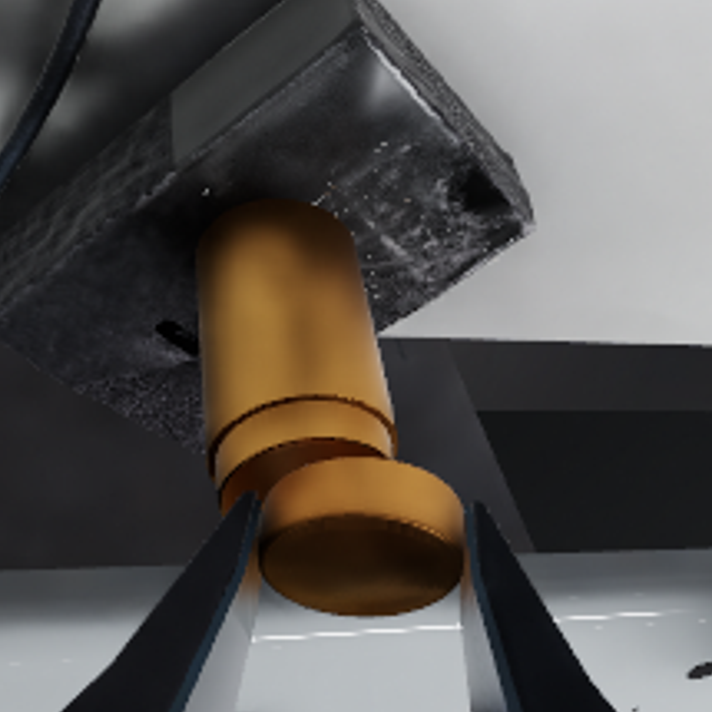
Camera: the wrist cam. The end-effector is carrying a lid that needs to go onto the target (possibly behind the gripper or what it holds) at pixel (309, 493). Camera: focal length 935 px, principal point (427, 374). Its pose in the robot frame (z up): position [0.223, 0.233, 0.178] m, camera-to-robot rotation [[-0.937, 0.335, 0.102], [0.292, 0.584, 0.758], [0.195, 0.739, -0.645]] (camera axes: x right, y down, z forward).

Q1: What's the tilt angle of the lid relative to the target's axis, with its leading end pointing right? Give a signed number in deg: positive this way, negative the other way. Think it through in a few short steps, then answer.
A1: Leading end at (364, 516)
10 mm back along its center line: (361, 569)
If it were straight, that would be at (373, 568)
The difference has a component of 12.4 px left
At about 6.27 px/mm, that's 12.4 / 6.27 = 2.0 mm
Its rear end leans asin(2.0 / 10) = 12° that way, so its leading end points right
Final answer: 12
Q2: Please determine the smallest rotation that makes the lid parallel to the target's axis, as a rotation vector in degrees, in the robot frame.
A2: [-4, -11, 0]
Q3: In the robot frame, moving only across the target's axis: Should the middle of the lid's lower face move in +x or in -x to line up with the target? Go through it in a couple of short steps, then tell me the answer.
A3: Move right ≈ -8.4 mm, along [-0.96, 0.28, 0.00]
Move away from the camera ≈ -1.1 mm, along [0.28, 0.96, 0.00]
x: -8.4 × -0.96 + -1.1 × 0.28 = 7.8 mm
Final answer: +x
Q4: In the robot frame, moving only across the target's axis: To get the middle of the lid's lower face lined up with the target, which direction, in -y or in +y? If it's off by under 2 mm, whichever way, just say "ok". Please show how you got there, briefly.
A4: Move right ≈ -8.4 mm, along [-0.96, 0.28, 0.00]
Move away from the camera ≈ -1.1 mm, along [0.28, 0.96, 0.00]
y: -8.4 × 0.28 + -1.1 × 0.96 = -3.4 mm
Final answer: -y
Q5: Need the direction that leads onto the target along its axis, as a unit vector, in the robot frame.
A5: [0.00, 0.00, -1.00]
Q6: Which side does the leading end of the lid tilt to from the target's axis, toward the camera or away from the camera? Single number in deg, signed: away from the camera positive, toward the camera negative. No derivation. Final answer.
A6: 1
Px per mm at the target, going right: 6.0
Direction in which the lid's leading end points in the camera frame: [0.00, -0.74, 0.67]
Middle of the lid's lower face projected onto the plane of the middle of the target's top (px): (359, 488)
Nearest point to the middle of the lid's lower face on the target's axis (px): (313, 521)
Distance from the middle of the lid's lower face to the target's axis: 8.4 mm
